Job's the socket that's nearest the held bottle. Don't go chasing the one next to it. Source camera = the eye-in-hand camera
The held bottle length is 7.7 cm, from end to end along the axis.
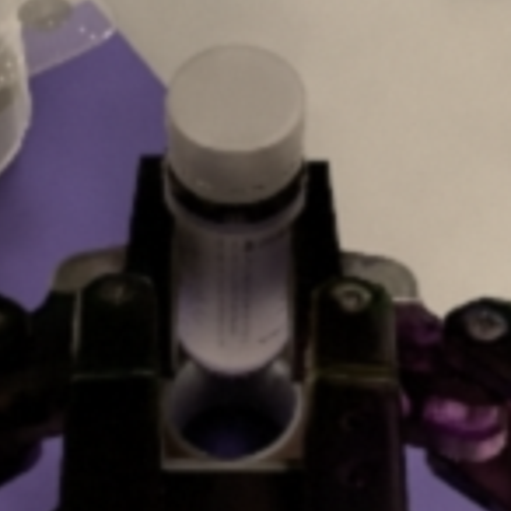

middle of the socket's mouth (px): (233, 400)
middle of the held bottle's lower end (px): (233, 330)
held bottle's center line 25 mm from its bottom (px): (233, 269)
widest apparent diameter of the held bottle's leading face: 111 px
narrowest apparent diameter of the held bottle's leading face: 99 px
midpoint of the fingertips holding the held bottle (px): (234, 203)
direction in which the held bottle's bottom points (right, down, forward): [0.03, 0.52, 0.85]
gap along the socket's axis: 12.6 mm
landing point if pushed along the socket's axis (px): (233, 362)
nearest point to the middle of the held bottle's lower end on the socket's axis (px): (232, 368)
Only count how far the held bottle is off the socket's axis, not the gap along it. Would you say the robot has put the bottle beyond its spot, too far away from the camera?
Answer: Yes
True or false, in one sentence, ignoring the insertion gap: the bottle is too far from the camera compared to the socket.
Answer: True, it is too far from the camera.
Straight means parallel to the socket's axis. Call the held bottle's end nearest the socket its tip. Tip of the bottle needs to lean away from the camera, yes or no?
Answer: No
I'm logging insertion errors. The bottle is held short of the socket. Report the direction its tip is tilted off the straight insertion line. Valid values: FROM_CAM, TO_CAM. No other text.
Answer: FROM_CAM
